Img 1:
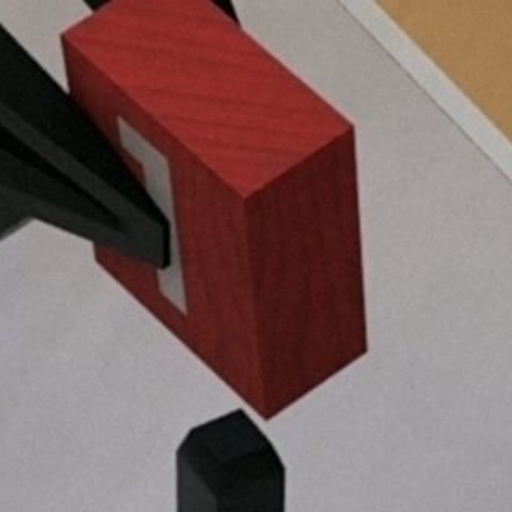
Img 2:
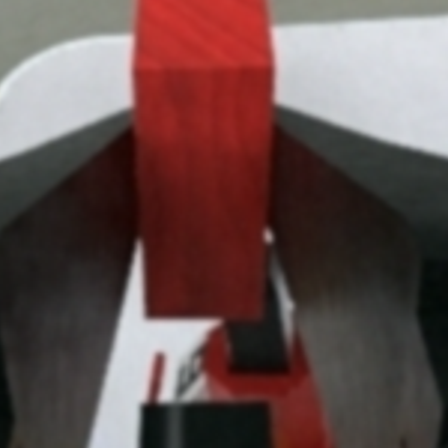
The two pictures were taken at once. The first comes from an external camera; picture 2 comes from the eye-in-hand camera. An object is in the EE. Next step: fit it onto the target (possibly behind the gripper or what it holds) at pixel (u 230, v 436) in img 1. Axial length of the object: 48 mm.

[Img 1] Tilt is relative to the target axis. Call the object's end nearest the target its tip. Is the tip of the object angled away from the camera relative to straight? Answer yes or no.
yes
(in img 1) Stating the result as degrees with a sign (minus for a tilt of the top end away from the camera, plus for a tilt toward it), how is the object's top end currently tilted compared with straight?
+8°
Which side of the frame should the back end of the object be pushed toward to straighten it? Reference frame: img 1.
Right
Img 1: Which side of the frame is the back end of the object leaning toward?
Left
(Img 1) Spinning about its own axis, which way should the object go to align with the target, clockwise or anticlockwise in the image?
It should go clockwise.
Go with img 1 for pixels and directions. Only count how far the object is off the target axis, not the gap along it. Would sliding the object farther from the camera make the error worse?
Yes
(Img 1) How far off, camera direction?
11.4 mm too far from the camera.
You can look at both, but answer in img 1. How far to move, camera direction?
11.4 mm toward the camera.
